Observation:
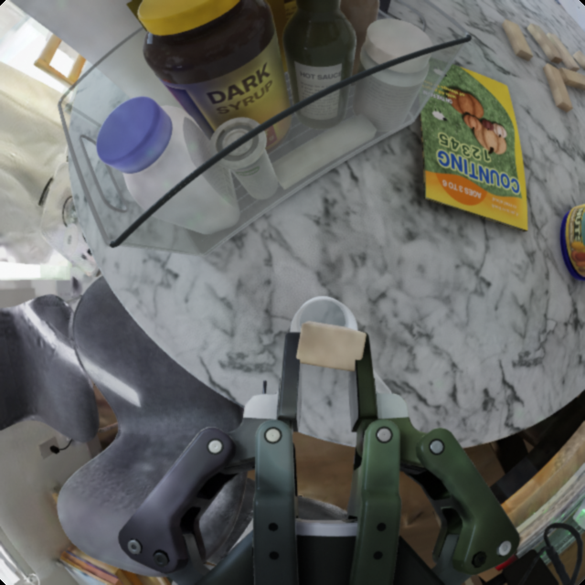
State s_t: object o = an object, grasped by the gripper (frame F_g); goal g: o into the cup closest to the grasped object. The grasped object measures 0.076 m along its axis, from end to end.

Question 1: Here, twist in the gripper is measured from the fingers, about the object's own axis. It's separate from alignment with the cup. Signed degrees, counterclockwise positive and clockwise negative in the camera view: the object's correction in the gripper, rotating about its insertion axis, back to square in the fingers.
9°
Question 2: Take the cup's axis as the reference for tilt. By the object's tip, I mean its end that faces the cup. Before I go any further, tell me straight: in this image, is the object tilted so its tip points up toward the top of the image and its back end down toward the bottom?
No
